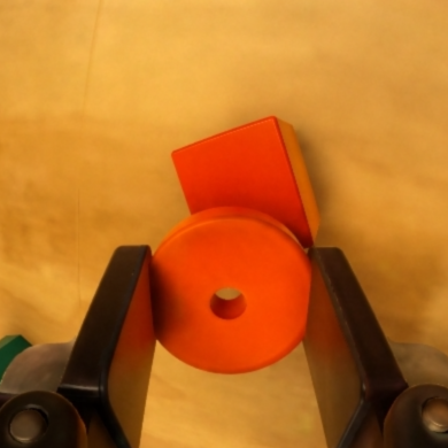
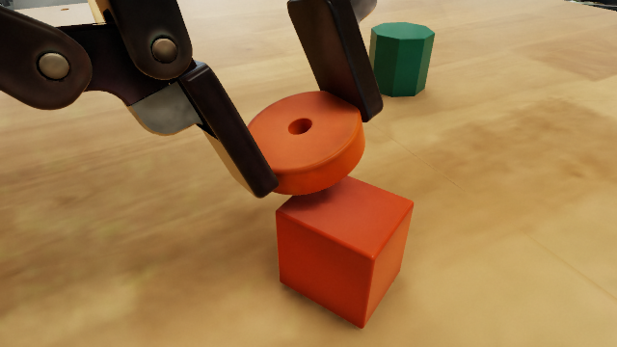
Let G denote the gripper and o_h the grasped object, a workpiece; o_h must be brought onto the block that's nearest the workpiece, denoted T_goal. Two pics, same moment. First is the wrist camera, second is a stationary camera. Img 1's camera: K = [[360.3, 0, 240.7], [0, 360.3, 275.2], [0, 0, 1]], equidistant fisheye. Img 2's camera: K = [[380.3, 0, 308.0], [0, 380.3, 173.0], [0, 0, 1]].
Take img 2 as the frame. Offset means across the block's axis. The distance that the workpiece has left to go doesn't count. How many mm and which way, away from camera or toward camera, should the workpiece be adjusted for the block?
14.1 mm toward the camera.
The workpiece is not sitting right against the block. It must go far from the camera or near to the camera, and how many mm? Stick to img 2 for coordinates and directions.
Near to the camera, by 14.1 mm.
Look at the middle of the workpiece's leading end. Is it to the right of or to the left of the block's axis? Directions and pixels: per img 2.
left
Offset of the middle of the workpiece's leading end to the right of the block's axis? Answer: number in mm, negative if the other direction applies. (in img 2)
-12.3
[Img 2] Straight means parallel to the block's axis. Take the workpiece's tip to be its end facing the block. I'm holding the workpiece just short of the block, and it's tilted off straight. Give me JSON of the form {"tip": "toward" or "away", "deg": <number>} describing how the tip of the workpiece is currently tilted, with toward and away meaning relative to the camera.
{"tip": "away", "deg": 10}
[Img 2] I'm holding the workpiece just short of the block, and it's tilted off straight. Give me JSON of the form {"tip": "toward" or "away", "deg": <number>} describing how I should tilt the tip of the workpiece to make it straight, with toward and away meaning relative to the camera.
{"tip": "toward", "deg": 10}
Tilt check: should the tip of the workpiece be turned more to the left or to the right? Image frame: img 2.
left
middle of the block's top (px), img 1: (239, 197)
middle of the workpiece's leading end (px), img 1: (229, 285)
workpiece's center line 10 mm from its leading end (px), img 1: (230, 304)
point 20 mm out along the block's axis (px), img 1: (212, 212)
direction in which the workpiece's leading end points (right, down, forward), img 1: [-0.04, -0.38, 0.92]
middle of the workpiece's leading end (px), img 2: (306, 151)
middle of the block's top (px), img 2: (345, 204)
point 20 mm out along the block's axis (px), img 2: (349, 148)
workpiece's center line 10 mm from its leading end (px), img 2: (298, 126)
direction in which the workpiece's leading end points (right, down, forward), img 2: [0.25, 0.68, 0.69]
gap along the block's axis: 9.5 mm
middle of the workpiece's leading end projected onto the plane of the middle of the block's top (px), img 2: (307, 175)
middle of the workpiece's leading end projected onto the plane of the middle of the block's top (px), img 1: (240, 271)
